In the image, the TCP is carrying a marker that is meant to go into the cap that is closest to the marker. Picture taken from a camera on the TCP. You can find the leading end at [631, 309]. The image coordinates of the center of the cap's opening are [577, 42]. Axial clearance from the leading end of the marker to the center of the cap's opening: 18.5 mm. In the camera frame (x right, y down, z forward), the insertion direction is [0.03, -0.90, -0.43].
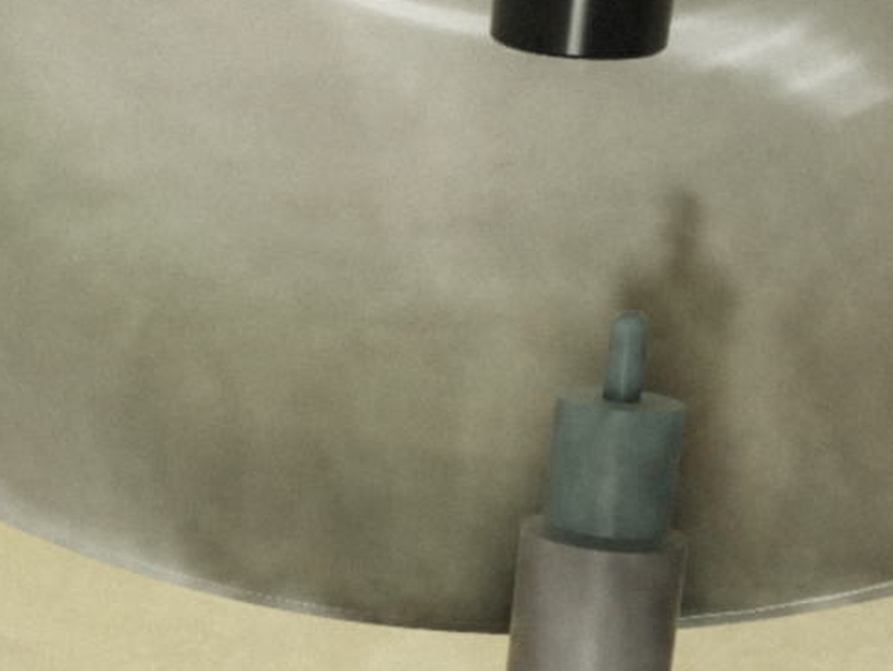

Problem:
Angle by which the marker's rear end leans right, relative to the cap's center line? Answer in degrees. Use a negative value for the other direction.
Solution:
0

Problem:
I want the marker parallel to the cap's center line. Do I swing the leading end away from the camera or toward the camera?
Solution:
Toward

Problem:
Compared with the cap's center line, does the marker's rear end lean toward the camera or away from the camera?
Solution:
Toward

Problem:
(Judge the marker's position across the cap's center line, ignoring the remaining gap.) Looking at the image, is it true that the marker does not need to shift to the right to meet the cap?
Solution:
Yes

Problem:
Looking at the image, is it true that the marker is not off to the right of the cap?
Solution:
No
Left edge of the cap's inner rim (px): [499, 36]
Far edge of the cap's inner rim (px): [580, 28]
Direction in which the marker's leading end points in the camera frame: [0.06, -0.96, -0.27]
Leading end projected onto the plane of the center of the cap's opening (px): [665, 51]
